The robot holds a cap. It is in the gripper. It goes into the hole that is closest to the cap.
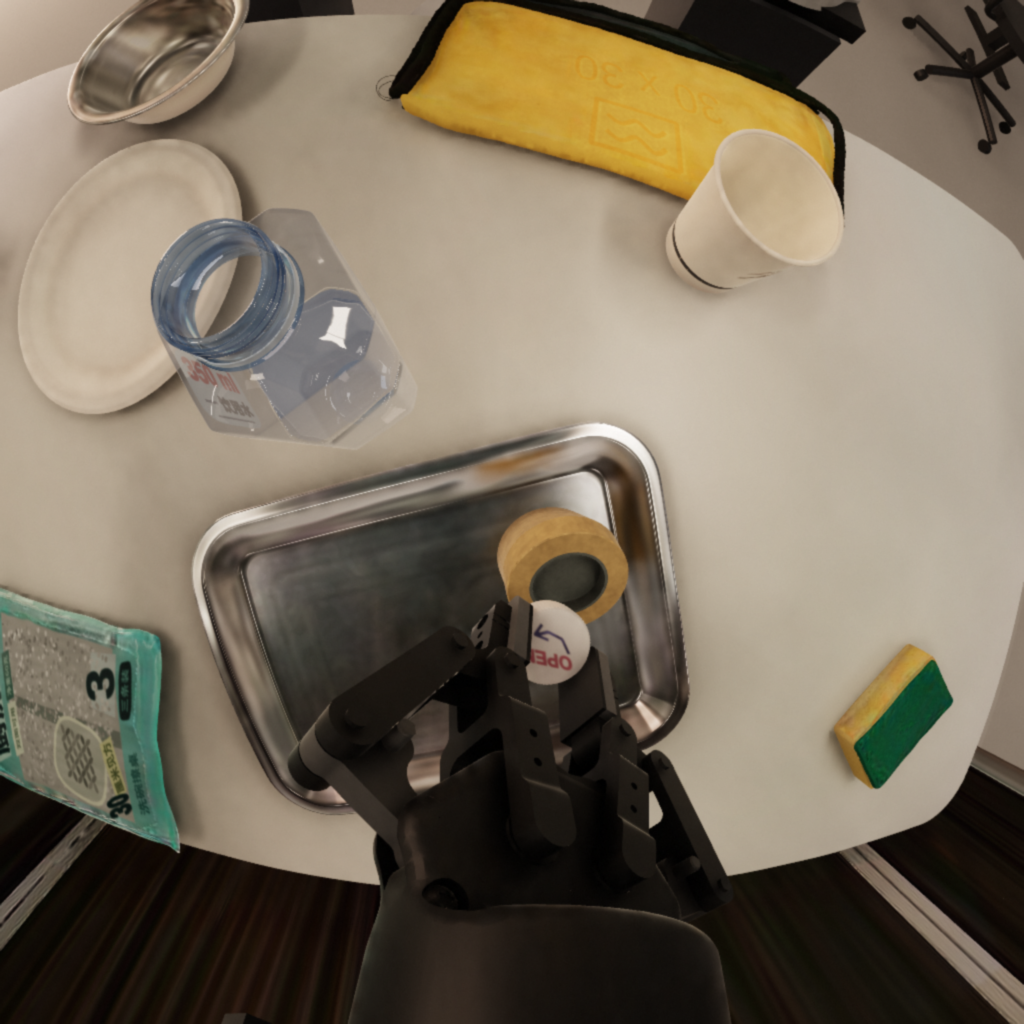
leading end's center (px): (543, 639)
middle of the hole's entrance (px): (569, 585)
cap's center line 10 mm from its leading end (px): (550, 646)
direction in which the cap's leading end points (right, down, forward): [-0.21, -0.05, 0.98]
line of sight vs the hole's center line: 42°
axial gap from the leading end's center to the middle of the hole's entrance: 34.3 mm
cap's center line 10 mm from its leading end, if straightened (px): (548, 657)
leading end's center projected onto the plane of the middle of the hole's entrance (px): (528, 585)
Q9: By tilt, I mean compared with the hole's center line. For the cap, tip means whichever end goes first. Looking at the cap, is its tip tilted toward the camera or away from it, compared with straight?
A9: away
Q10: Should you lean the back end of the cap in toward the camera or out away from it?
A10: away
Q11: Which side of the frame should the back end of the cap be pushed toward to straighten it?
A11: Left
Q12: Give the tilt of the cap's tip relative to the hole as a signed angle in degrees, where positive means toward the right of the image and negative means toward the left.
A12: -12°
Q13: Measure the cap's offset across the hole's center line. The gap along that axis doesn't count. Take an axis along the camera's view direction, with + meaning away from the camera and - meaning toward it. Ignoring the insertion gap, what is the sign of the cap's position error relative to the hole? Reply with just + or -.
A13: -
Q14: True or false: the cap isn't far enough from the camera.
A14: True
